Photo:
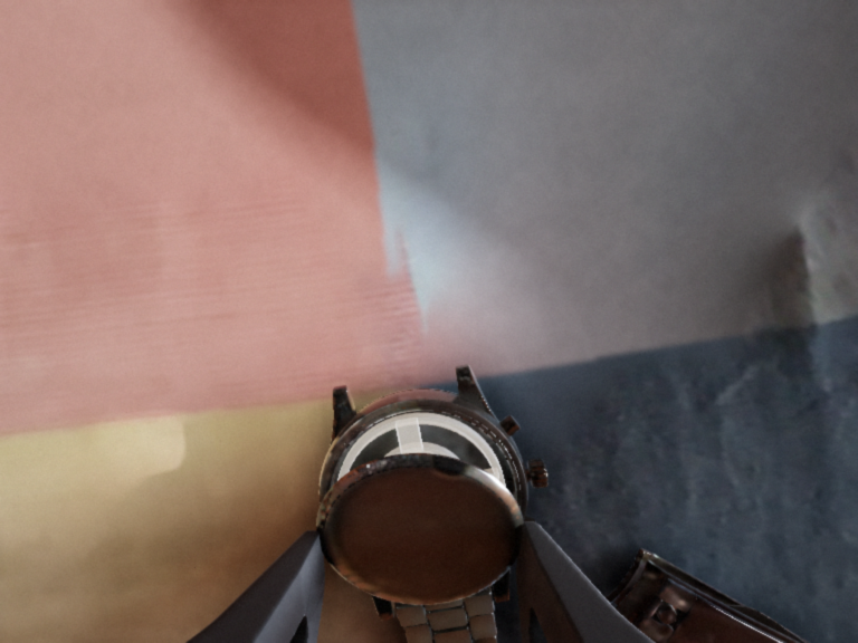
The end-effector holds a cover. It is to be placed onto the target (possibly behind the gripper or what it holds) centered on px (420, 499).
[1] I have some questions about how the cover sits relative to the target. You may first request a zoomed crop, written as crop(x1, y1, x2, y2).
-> crop(200, 263, 580, 643)
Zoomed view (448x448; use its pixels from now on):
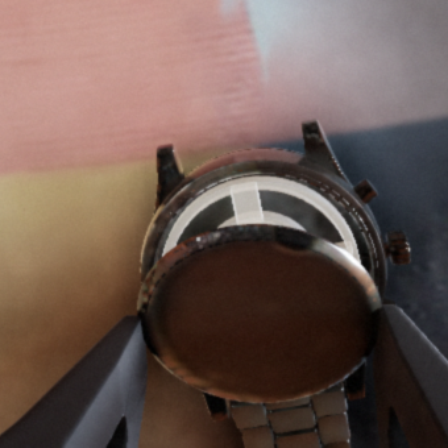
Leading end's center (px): (259, 315)
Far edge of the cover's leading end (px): (257, 395)
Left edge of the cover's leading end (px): (139, 310)
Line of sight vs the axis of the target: 26 degrees
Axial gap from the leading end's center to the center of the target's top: 10.6 mm
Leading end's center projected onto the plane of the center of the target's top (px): (260, 283)
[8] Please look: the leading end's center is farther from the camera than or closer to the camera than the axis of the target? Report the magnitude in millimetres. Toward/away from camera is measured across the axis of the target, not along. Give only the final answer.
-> Farther, 1.0 mm
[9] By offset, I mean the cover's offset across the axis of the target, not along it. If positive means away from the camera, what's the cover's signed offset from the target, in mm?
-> +1.0 mm
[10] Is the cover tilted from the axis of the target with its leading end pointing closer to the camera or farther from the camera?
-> Closer
